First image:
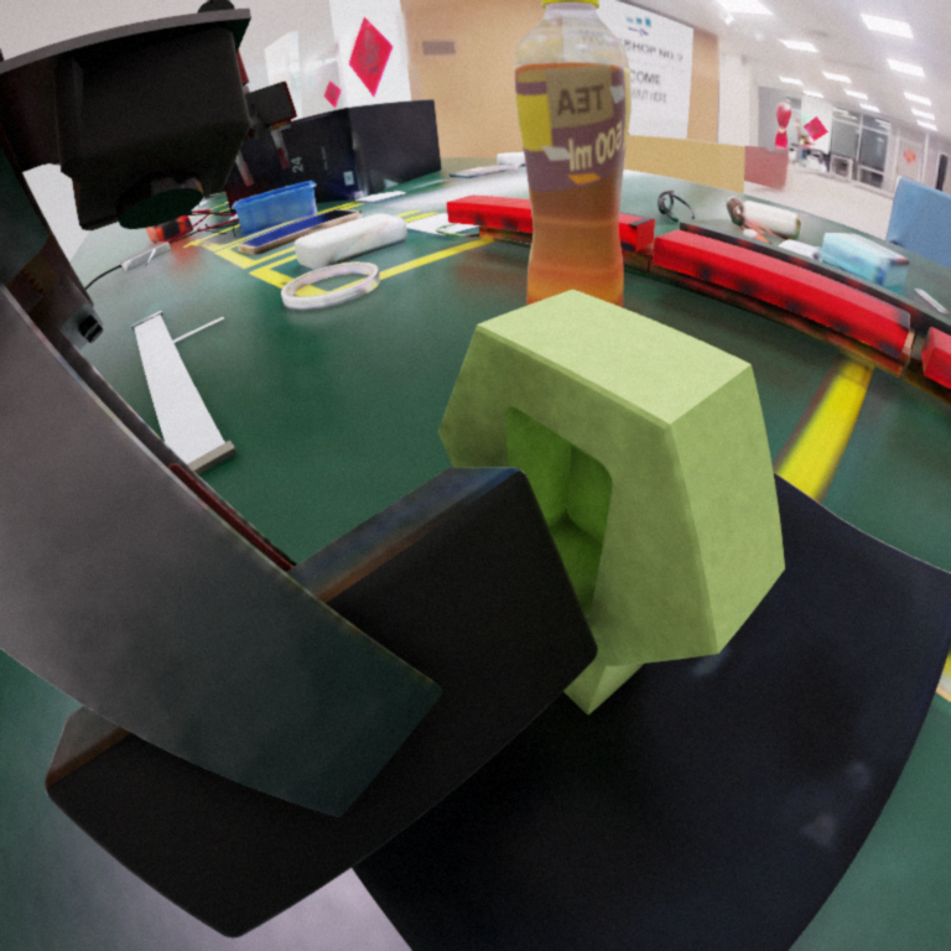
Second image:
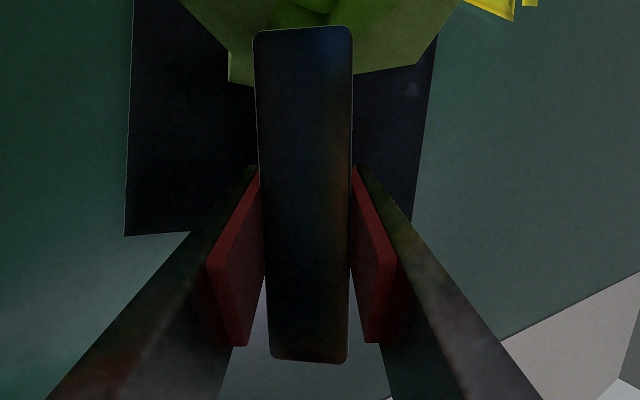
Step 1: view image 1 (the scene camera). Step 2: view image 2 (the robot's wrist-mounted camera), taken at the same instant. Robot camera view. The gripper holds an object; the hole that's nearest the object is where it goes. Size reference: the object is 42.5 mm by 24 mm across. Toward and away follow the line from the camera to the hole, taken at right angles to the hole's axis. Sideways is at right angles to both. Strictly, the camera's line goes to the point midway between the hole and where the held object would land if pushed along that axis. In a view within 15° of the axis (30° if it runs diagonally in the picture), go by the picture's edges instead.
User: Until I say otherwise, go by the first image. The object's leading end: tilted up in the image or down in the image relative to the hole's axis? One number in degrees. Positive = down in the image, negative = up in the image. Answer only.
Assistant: -4

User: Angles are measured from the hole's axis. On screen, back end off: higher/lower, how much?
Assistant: Lower, 4°

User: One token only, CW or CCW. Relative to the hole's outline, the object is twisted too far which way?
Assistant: CCW

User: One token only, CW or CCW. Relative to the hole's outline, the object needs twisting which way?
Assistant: CW

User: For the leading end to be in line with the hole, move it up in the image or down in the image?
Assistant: up

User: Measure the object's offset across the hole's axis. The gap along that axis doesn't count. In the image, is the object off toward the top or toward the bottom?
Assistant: Bottom

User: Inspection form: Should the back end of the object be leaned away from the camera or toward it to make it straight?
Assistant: The back end should be leaned 3° away from the camera.

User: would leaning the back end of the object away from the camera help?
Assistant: yes

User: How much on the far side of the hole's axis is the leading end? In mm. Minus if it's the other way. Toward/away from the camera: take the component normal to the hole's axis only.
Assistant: +2.5

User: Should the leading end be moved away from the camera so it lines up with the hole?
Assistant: no

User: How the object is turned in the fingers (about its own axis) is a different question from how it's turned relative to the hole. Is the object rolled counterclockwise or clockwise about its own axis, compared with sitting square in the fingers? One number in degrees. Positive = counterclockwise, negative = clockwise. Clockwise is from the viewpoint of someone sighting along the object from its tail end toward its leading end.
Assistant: +8
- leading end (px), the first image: (529,559)
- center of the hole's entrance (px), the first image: (551,523)
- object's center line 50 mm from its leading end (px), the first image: (311,726)
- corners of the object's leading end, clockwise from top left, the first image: (453,463), (527,462), (605,652), (530,624)
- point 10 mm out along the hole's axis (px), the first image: (512,550)
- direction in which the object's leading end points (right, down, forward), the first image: [0.74, -0.49, 0.47]
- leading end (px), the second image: (313,61)
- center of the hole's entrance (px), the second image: (315,29)
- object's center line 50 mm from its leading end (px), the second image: (315,217)
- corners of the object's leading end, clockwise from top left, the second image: (249,26), (351,18), (349,81), (292,84)
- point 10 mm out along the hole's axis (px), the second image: (312,66)
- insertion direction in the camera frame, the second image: [0.08, -0.99, -0.15]
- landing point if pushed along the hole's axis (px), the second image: (314,37)
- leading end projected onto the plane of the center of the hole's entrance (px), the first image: (556,540)
